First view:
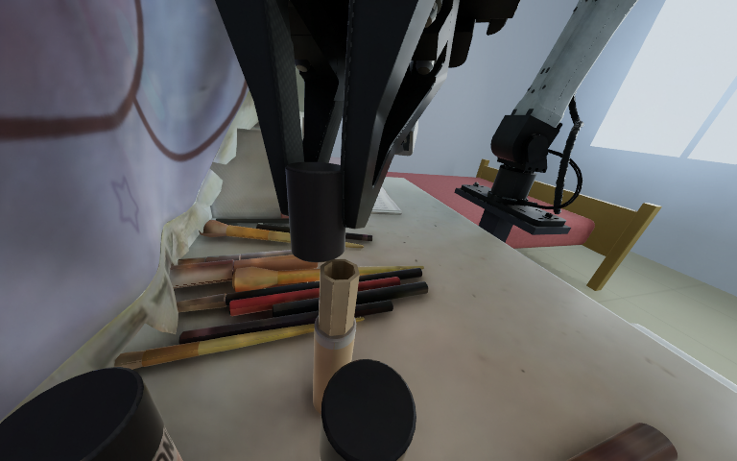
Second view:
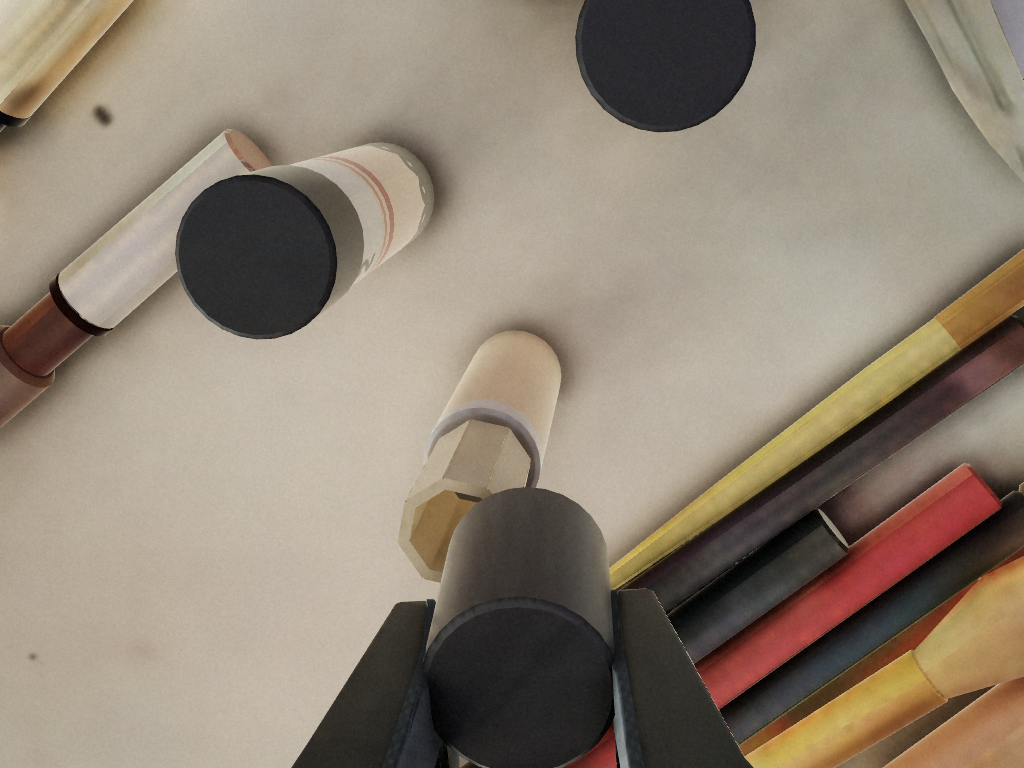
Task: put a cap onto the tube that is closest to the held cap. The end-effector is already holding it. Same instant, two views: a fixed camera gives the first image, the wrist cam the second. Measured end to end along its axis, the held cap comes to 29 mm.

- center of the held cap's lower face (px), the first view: (318, 249)
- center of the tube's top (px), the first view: (339, 270)
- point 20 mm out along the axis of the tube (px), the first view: (344, 217)
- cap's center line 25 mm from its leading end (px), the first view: (317, 179)
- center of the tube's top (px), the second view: (454, 534)
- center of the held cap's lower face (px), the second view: (528, 560)
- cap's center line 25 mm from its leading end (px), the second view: (520, 669)
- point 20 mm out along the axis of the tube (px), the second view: (426, 606)
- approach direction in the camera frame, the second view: [0.10, -0.25, 0.96]
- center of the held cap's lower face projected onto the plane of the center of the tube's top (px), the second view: (531, 544)
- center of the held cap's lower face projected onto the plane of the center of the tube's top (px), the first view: (318, 260)

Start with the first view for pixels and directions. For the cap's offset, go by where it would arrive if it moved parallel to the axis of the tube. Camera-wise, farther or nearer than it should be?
Farther

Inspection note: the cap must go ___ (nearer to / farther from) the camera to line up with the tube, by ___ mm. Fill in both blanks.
Nearer to, 5 mm

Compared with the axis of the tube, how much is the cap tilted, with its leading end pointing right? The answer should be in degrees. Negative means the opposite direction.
2.3

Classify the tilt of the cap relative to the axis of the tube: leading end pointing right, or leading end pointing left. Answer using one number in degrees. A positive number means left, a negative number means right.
-2.3

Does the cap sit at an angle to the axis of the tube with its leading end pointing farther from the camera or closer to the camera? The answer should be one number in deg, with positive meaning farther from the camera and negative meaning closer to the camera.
-2.7

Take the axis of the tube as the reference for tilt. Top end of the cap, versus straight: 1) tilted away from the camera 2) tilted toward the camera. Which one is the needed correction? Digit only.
2

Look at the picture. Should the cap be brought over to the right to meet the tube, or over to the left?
right

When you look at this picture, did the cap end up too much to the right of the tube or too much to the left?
left
